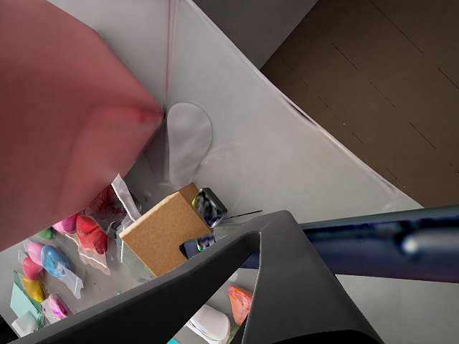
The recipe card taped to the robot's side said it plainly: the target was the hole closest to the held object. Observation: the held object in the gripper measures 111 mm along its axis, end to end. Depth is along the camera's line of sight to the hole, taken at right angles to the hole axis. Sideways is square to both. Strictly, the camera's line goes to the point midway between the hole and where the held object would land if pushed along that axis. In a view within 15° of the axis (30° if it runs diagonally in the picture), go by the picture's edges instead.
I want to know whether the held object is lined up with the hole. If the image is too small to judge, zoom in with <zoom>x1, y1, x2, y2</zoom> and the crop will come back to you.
<zoom>130, 210, 230, 310</zoom>
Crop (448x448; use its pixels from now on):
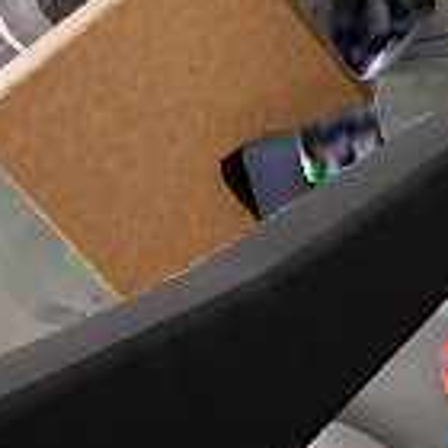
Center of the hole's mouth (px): (266, 190)
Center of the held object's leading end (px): (269, 186)
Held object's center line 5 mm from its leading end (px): (288, 187)
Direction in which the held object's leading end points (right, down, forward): [-0.66, 0.31, 0.68]
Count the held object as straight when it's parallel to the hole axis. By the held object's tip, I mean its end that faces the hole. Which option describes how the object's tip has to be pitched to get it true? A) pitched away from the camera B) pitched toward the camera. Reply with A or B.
A
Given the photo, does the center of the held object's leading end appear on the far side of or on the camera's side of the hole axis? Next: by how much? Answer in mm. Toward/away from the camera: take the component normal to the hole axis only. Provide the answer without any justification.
1 mm to the camera's side
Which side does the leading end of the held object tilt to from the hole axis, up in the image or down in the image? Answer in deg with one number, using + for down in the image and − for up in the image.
10
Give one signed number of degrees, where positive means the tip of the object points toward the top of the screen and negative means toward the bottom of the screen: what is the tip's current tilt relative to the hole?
-10
